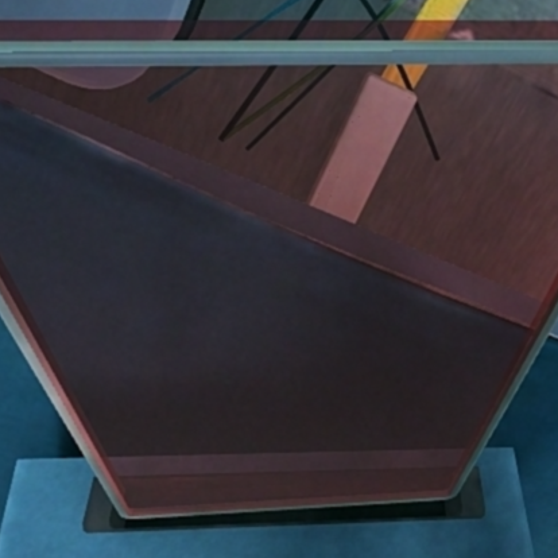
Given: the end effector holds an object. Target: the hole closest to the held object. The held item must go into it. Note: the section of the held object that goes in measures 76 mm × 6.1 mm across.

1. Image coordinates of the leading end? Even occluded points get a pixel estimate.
(294, 497)
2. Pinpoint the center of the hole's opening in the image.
(291, 497)
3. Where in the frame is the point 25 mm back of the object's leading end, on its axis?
(295, 453)
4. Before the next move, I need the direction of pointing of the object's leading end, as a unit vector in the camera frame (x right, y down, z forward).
[-0.09, 0.66, 0.75]
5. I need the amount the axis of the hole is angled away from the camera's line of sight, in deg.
16 degrees
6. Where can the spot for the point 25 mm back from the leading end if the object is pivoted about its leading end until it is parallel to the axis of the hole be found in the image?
(298, 460)
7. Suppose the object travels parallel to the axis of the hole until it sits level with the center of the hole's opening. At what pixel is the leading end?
(294, 501)
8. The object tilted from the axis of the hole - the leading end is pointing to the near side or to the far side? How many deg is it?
Near side, 4 degrees
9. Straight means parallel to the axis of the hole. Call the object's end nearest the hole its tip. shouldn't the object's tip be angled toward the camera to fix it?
no
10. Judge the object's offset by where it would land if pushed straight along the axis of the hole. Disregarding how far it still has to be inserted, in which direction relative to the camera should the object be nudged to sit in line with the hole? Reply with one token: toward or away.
away
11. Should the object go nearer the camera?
No
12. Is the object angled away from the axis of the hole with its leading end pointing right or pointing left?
Right
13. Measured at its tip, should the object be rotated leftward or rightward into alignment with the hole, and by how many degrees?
Leftward, 2°
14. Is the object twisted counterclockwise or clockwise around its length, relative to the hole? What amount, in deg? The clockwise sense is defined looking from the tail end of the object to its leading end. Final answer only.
Counterclockwise, 1 degree
